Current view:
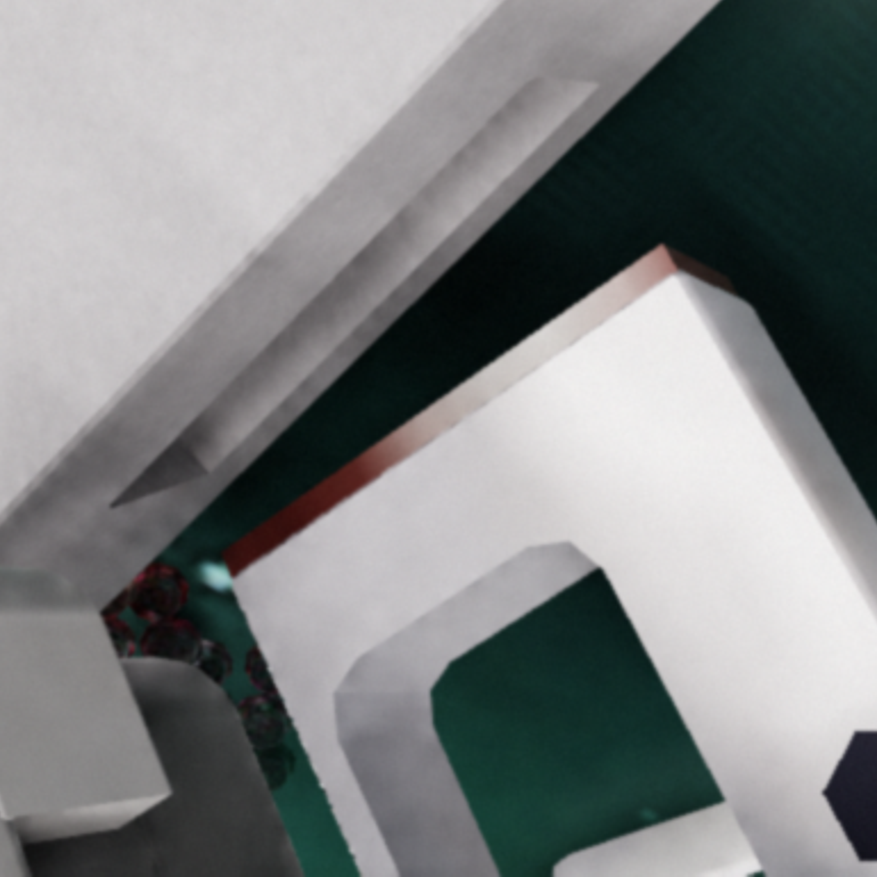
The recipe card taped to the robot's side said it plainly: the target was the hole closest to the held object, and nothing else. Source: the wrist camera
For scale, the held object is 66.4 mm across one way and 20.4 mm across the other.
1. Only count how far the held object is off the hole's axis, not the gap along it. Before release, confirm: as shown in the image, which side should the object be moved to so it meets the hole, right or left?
Left
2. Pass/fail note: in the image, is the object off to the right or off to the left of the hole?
Off to the right
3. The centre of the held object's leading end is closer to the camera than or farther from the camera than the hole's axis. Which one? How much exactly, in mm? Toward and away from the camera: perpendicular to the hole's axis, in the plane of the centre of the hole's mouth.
15 mm farther
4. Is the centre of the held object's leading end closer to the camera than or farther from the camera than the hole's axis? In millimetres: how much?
15 mm farther
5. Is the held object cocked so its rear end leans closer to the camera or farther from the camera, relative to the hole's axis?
closer
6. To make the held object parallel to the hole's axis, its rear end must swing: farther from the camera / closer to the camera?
farther
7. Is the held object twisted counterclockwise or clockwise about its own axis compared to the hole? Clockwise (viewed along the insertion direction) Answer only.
clockwise
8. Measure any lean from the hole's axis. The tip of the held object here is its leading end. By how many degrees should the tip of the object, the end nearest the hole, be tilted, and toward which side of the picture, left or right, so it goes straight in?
13° to the left
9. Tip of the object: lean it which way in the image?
Left
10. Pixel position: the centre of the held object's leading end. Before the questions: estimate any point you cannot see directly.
[472, 415]
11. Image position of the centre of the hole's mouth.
[352, 297]
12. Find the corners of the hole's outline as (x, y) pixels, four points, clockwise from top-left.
[532, 76], [601, 83], [209, 473], [103, 511]
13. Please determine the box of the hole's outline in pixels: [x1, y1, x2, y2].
[103, 76, 601, 511]
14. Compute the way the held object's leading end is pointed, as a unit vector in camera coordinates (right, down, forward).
[-0.44, -0.82, 0.36]
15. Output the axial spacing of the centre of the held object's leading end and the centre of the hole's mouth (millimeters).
16
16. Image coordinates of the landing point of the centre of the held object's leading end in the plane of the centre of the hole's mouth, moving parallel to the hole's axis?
[384, 310]
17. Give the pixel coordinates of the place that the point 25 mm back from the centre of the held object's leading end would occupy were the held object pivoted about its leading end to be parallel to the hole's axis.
[611, 579]
